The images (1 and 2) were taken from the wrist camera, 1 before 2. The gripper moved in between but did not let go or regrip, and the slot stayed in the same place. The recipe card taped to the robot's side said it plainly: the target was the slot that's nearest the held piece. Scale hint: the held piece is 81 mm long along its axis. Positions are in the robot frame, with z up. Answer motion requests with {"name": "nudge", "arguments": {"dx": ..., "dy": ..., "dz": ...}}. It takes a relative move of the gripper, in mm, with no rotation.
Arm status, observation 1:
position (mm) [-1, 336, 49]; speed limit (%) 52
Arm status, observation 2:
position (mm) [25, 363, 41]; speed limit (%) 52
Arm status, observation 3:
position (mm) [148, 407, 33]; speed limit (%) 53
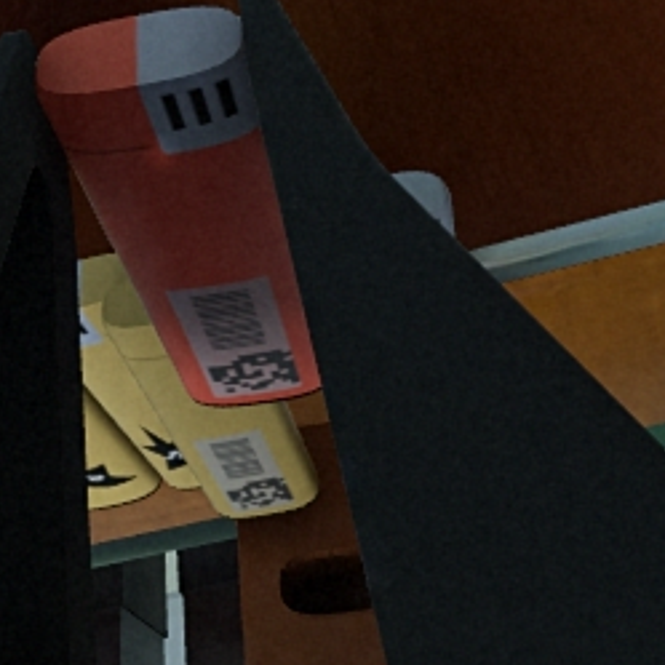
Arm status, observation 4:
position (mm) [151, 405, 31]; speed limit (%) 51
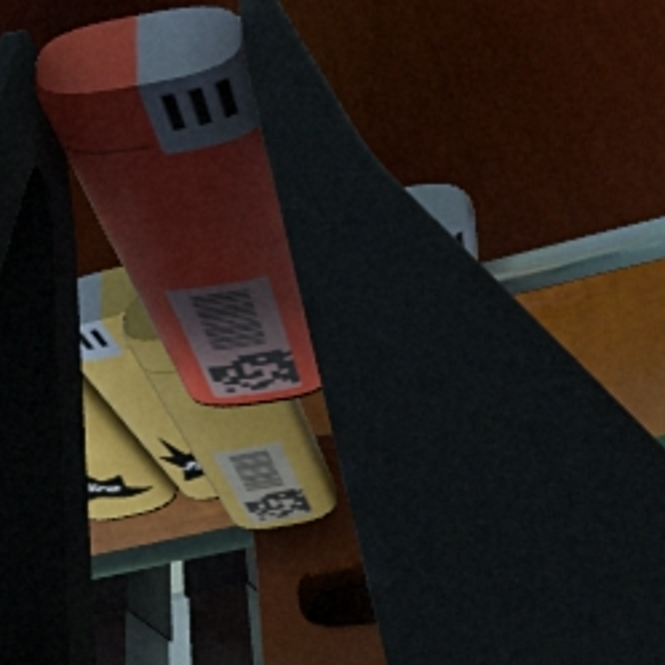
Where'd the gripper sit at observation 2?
[25, 363, 41]

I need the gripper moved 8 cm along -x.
{"name": "nudge", "arguments": {"dx": -80, "dy": 0, "dz": 0}}

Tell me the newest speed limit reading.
51%
